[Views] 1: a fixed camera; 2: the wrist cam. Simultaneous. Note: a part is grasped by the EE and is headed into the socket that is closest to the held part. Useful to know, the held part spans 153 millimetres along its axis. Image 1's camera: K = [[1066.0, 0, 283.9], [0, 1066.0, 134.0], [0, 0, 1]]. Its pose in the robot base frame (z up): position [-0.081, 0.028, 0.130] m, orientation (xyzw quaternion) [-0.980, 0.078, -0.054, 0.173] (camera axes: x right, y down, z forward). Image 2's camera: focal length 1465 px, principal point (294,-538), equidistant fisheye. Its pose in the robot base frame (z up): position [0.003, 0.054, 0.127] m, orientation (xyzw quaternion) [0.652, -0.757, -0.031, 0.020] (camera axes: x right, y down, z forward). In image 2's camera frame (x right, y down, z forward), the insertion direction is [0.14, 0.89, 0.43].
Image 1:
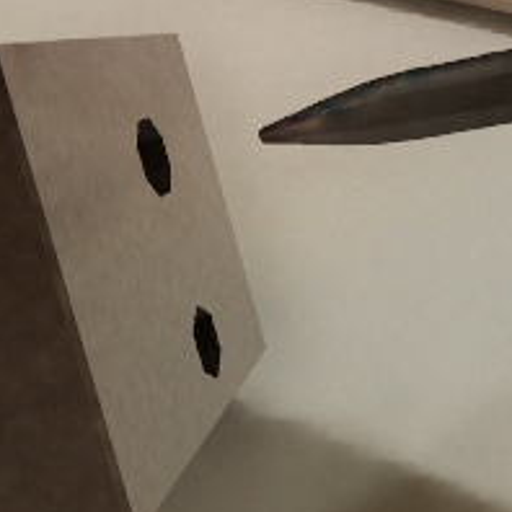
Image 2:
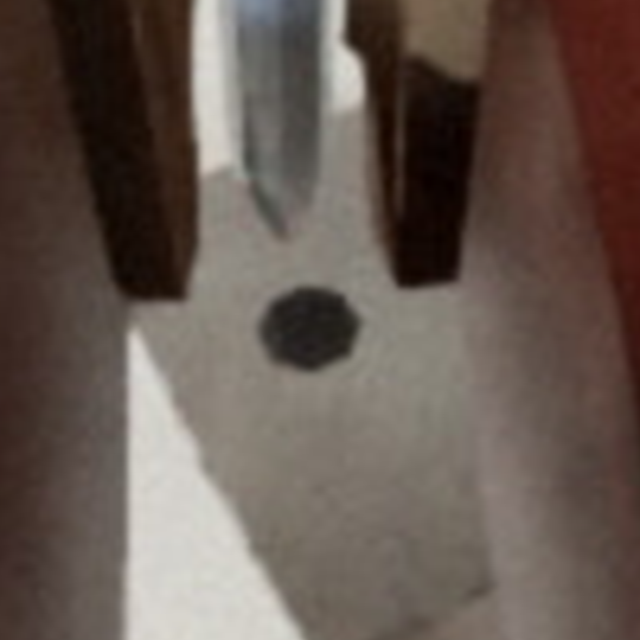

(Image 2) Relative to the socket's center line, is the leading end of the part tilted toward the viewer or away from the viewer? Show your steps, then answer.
If it were straight, the part would be seen about 35° from end-on
It's seen about 26° from end-on
Its tail end leans 35 - 26 = 9° toward the viewer, so its leading end points away from the viewer
Answer: Away
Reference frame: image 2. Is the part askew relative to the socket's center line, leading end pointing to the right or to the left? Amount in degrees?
Left, 5°
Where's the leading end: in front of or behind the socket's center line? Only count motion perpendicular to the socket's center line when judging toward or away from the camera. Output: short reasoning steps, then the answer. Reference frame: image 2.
Image 2: leading end at (286,236), socket at (309,328)
Image 1: leading end at (259,136), socket at (154,157)
Let g be the gap along the axis, d the offset away from image 2's camera, and s the offset to the right in image 2
s ≈ 0.3 mm
In image 2 it looks 8.3 mm out along the axis: 0.52 g + 0.85 d = 8.3
In image 1 it looks 11.6 mm out along the axis: 0.94 g + 0.33 d - 0.06 s = 11.6
Solving: g = 11.4 mm, d = 2.8 mm
Answer: Behind
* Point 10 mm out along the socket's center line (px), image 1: (240,134)
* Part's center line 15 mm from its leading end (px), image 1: (388,109)
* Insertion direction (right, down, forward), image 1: [-0.94, 0.25, 0.21]
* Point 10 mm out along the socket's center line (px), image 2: (292,270)
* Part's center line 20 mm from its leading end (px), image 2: (278,121)
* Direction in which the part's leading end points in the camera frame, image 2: [0.03, 0.83, 0.56]
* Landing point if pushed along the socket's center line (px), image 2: (305,303)
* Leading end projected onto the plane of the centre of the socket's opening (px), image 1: (164,161)
